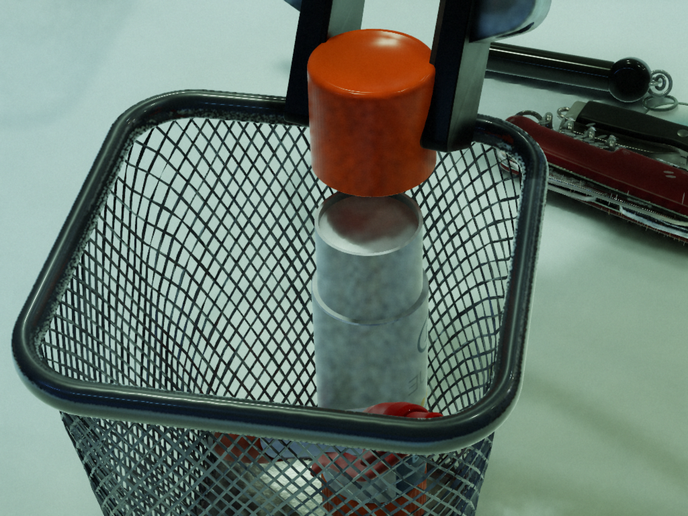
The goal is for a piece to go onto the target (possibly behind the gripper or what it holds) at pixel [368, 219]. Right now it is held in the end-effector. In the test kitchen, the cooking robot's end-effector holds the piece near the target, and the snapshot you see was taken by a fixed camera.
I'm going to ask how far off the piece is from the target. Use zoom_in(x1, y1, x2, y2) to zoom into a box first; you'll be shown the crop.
zoom_in(210, 0, 500, 290)
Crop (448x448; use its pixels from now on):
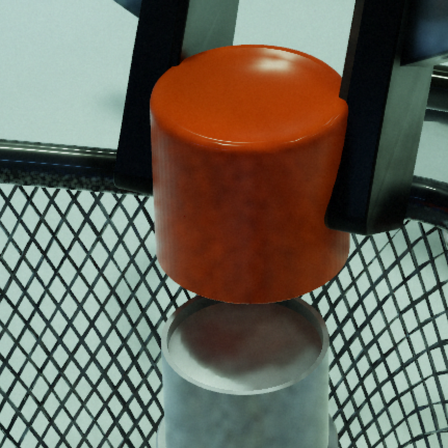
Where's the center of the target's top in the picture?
(244, 338)
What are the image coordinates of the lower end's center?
(252, 247)
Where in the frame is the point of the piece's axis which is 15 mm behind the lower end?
(250, 157)
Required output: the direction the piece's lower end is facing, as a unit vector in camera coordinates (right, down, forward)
[0.03, 0.77, 0.63]
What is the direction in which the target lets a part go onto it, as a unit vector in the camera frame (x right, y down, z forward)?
[0.02, 0.74, 0.67]
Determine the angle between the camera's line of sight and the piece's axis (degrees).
54
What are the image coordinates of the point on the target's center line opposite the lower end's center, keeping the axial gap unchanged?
(244, 282)
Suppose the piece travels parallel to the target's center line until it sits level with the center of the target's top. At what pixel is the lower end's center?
(253, 302)
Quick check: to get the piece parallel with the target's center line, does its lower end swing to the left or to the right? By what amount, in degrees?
0 deg
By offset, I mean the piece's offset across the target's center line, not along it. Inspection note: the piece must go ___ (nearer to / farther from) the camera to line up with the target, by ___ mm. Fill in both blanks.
Nearer to, 7.7 mm
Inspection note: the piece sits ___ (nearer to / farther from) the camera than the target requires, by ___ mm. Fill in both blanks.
Farther from, 7.7 mm
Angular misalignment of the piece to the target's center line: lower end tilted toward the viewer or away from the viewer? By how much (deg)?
3 deg toward
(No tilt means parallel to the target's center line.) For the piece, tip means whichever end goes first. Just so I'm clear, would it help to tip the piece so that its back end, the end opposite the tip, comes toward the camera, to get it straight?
Yes
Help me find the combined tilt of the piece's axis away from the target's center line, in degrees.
3
